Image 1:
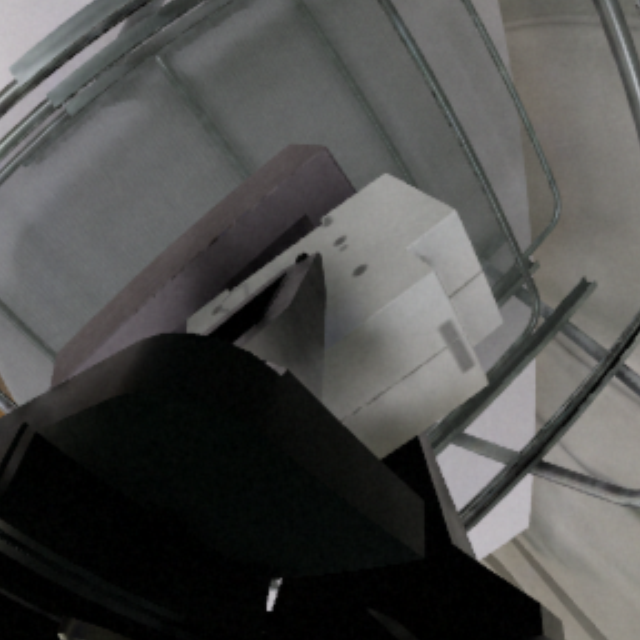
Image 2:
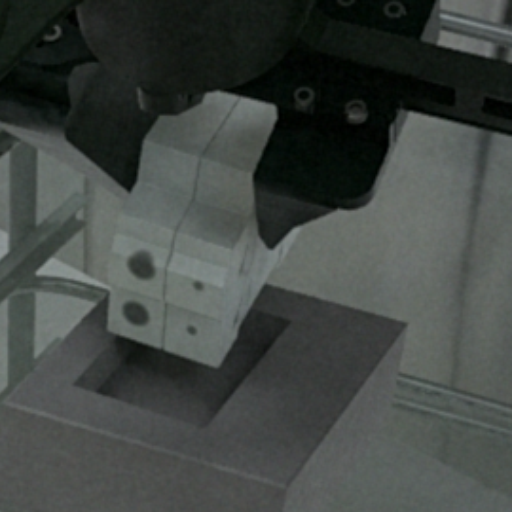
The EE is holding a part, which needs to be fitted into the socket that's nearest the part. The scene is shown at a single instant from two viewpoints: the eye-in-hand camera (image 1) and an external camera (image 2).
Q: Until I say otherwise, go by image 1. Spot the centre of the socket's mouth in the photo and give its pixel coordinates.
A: (247, 343)
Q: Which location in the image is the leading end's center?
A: (313, 290)
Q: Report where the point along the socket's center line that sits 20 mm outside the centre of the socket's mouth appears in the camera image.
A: (267, 372)
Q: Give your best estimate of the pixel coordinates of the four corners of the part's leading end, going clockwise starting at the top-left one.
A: (182, 321), (384, 173), (438, 261), (253, 390)
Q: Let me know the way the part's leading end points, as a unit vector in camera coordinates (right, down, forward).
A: [-0.22, -0.44, 0.87]
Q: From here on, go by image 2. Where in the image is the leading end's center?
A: (206, 278)
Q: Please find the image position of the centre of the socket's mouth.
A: (184, 351)
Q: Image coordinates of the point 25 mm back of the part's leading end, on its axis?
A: (212, 205)
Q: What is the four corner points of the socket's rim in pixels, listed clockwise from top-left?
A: (166, 281), (295, 317), (205, 428), (68, 388)
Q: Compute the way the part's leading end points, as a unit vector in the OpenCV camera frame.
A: [0.02, 0.72, 0.70]
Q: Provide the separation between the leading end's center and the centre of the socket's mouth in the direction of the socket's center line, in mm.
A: 10.8
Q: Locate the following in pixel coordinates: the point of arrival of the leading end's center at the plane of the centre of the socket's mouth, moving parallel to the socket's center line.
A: (200, 313)
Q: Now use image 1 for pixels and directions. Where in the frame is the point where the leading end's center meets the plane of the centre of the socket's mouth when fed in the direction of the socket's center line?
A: (299, 279)
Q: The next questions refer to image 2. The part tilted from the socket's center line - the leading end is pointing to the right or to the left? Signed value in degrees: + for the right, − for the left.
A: +4
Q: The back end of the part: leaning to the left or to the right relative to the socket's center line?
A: left
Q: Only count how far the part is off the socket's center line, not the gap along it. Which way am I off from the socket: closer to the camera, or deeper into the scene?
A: Deeper into the scene.
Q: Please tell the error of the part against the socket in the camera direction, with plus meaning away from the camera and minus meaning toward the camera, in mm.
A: +24.5 mm
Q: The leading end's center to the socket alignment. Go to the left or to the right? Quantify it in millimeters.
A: 2.4 mm left
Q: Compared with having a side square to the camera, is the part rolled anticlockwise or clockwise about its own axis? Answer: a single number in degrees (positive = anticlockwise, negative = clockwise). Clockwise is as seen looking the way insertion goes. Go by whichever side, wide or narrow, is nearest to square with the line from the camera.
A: -17
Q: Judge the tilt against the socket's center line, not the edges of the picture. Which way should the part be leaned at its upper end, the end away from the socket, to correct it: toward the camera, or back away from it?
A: Back away from it
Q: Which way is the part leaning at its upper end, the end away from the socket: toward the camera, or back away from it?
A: Toward the camera
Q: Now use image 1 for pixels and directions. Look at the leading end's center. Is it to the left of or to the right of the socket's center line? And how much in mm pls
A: 17.1 mm right
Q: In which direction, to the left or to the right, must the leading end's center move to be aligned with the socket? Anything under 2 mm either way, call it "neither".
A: left
